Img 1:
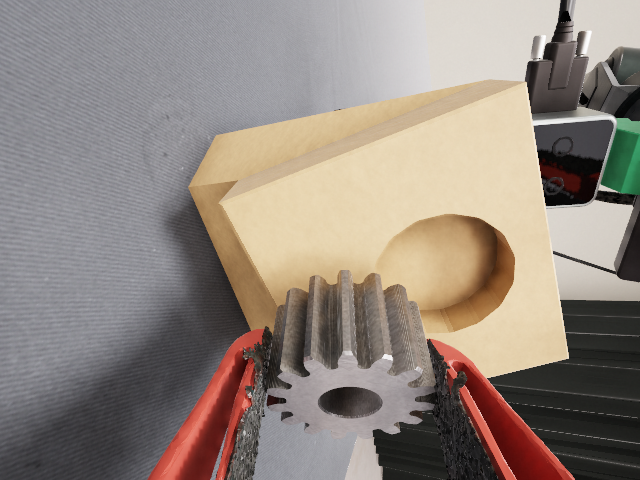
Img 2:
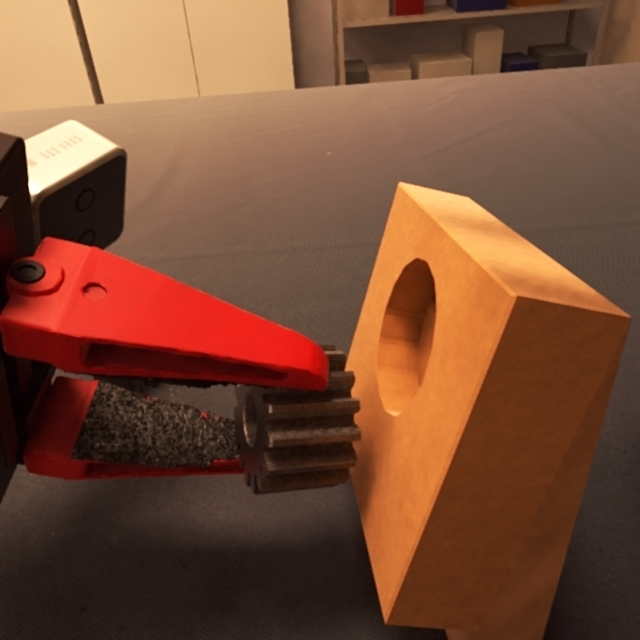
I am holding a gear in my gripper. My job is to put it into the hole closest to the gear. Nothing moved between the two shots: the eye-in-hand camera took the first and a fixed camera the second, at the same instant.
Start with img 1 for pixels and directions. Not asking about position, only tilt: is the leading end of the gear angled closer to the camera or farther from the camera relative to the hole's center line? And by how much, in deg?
closer, 13 degrees

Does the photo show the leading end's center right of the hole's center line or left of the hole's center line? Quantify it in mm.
left, 31.1 mm

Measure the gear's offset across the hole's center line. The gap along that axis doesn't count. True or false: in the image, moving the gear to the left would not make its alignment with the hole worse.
False
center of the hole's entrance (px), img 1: (442, 278)
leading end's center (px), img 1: (347, 319)
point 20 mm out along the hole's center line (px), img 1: (462, 318)
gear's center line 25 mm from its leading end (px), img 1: (349, 401)
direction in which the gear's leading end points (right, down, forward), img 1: [0.03, -0.63, 0.78]
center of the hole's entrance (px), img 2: (403, 336)
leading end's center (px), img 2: (332, 413)
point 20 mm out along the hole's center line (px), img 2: (333, 324)
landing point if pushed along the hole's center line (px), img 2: (370, 419)
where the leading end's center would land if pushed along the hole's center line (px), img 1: (346, 296)

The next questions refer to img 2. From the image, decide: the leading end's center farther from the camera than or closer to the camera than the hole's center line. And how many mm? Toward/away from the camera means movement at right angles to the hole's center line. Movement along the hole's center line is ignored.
farther, 18.4 mm

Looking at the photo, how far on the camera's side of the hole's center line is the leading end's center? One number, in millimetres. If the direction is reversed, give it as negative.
-18.4
